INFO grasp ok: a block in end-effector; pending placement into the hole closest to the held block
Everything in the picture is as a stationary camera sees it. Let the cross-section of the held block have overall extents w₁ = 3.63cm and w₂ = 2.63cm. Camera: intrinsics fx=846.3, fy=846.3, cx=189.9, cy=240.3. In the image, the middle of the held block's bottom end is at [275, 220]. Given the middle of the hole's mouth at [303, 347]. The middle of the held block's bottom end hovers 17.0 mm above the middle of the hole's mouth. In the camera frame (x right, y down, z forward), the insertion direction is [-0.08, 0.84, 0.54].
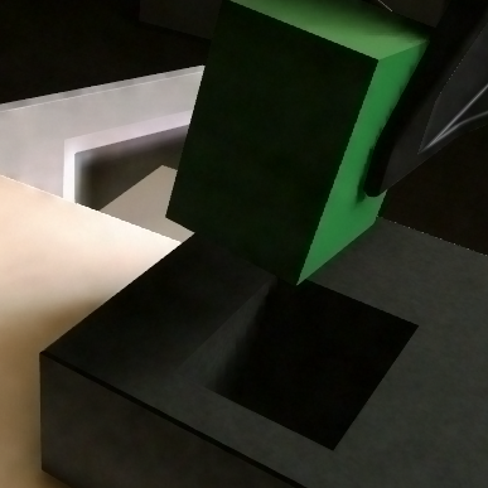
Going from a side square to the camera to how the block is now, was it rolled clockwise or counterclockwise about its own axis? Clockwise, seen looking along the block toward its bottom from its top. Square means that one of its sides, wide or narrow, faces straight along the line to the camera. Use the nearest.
clockwise
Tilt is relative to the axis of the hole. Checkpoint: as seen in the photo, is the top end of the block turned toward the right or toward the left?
right
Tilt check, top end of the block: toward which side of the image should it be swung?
Left
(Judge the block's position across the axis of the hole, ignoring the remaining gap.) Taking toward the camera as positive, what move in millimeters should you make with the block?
14.0 mm
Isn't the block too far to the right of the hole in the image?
No
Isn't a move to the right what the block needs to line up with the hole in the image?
Yes
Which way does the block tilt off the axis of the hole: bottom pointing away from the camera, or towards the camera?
towards
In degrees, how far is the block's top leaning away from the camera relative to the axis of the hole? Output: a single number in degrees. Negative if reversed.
5
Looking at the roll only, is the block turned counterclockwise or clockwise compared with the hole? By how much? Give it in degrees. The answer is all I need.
1 degree clockwise
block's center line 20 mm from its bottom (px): [309, 122]
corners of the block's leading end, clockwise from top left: [164, 217], [260, 169], [374, 223], [295, 286]
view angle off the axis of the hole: 52 degrees
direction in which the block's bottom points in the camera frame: [-0.24, 0.85, 0.47]
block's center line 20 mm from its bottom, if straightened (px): [291, 121]
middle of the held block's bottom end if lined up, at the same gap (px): [318, 270]
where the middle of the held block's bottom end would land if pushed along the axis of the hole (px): [264, 294]
